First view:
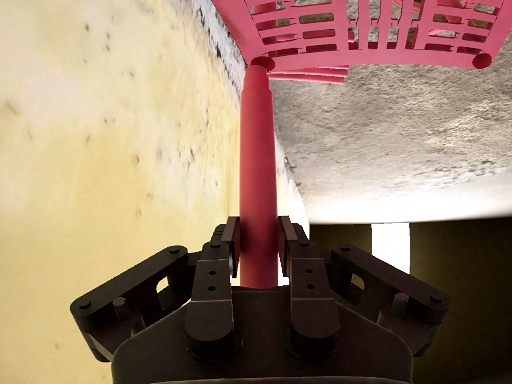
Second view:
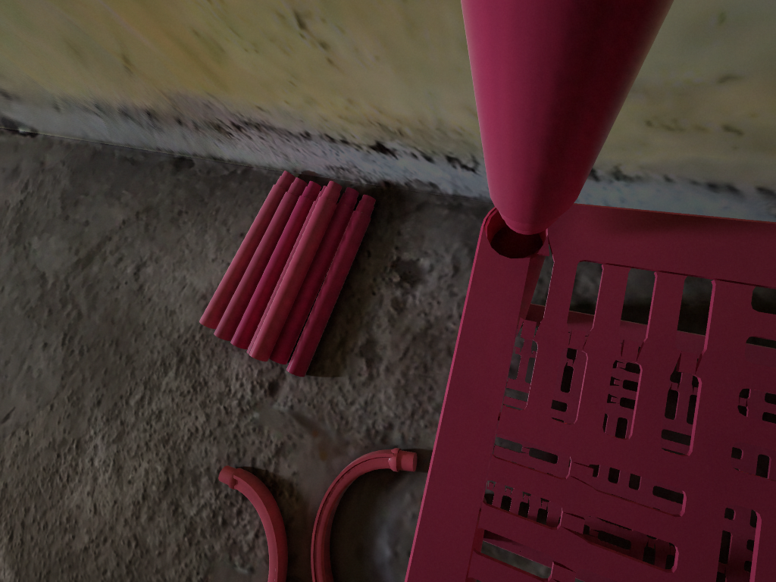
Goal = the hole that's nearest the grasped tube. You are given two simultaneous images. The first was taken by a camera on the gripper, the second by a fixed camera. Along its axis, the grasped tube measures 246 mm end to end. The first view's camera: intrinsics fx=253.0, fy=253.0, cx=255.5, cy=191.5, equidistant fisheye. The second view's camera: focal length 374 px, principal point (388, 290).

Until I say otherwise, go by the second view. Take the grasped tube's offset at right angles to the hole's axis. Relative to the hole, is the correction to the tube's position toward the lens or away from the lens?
Toward the lens
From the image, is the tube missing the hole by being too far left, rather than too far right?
No
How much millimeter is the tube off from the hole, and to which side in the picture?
3.8 mm to the right
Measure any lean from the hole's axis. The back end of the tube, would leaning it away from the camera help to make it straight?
Yes
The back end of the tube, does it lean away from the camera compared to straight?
No
